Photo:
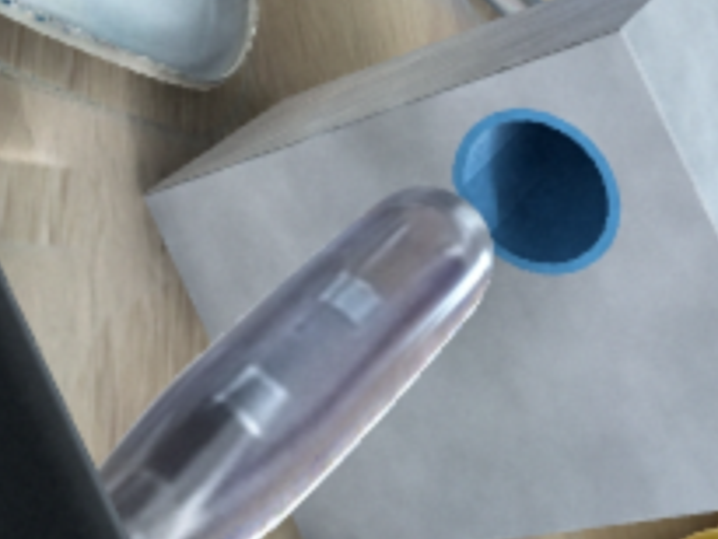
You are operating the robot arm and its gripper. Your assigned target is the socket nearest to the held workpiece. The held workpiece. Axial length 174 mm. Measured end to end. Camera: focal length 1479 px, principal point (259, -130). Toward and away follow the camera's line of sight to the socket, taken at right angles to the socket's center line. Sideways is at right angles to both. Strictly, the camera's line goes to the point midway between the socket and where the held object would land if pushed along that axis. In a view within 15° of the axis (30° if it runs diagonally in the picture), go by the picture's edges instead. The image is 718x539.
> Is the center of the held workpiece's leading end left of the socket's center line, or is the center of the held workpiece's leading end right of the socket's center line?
left

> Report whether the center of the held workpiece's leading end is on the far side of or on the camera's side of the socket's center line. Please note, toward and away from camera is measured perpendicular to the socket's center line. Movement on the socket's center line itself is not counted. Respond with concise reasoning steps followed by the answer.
Leading end at (442, 236), socket at (534, 192)
Gap along the axis ≈ 11.0 mm
Pushed straight in, it lands at (477, 201)
Its miss has a component of 45.8 px away from the camera
Scale that way ≈ 6.45 px/mm
Offset = 45.8 / 6.45 = 7.1 mm
=> far side
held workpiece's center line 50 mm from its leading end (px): (228, 447)
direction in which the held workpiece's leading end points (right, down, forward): [0.52, -0.20, 0.83]
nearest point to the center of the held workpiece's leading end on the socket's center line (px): (501, 228)
